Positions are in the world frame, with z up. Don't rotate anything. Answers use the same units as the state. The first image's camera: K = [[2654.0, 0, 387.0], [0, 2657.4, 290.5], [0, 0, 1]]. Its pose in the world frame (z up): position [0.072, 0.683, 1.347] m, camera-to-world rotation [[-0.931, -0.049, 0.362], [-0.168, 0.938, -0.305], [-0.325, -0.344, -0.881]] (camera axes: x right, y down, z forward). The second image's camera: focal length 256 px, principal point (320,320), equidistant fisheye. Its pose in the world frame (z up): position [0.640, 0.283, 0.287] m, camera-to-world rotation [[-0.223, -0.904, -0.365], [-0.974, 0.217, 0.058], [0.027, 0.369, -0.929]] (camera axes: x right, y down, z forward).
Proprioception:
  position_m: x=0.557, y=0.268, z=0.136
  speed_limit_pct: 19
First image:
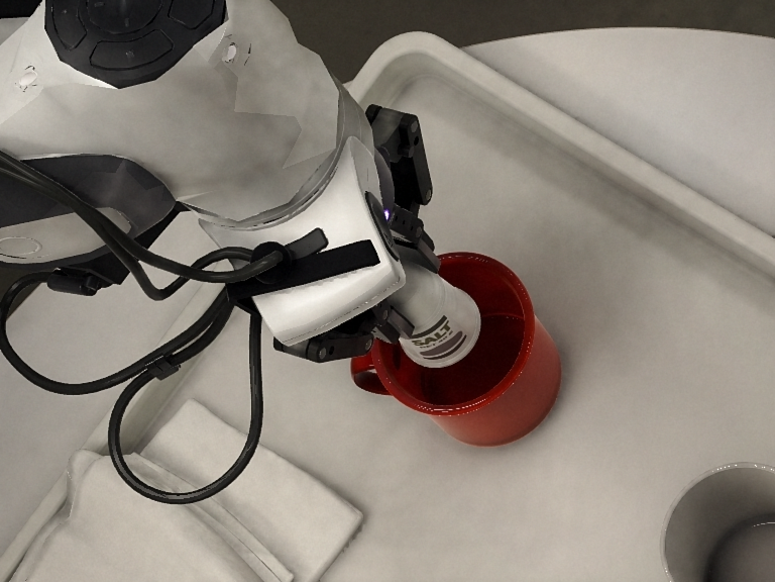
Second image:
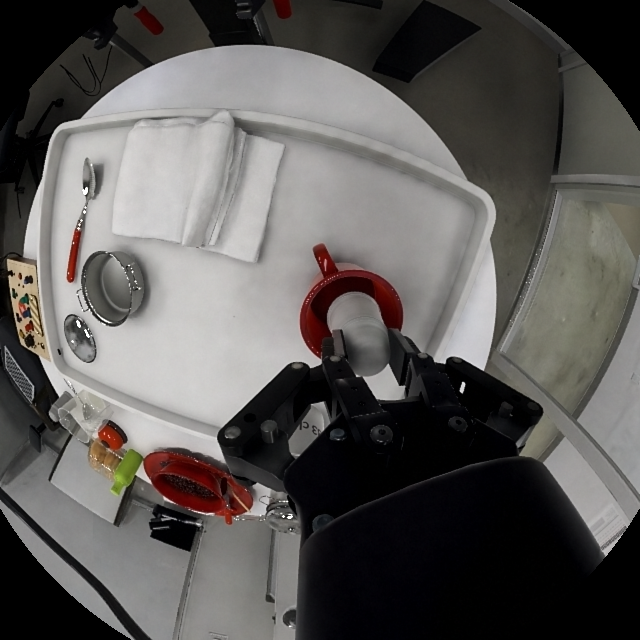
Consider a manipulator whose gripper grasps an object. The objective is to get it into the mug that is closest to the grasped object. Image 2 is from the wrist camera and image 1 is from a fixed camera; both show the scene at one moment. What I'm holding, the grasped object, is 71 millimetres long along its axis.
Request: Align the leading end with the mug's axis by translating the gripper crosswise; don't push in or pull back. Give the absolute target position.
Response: x=0.551, y=0.269, z=0.136
